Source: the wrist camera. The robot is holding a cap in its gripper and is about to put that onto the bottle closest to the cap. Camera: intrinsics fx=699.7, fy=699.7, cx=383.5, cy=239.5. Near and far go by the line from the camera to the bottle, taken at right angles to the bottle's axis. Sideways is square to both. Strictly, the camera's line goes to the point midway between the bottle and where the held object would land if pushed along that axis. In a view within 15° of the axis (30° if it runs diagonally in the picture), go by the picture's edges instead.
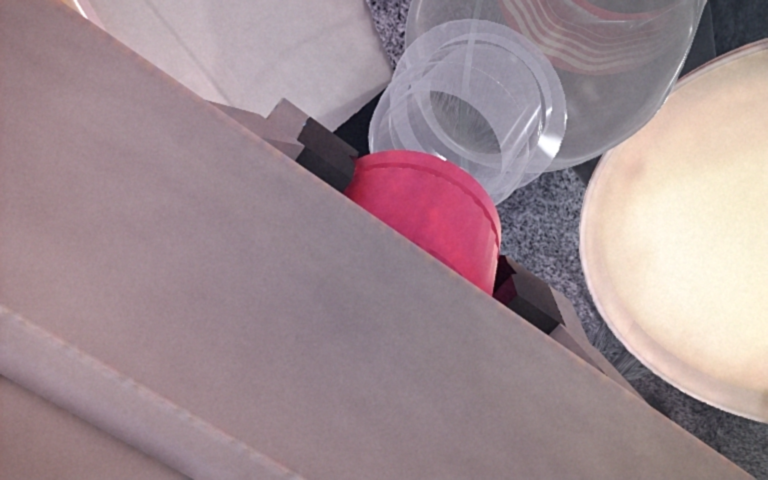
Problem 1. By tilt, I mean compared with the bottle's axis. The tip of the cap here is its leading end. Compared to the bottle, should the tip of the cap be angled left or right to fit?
Right.
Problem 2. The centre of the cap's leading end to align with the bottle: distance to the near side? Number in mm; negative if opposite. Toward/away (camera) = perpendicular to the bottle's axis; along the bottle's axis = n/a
13
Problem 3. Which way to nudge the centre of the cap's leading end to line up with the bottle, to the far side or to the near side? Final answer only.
Near side
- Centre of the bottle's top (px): (437, 154)
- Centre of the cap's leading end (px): (408, 229)
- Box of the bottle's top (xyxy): [368, 78, 514, 222]
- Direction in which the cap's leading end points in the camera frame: [0.20, -0.60, 0.77]
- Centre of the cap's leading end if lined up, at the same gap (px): (427, 166)
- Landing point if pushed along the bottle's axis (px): (418, 217)
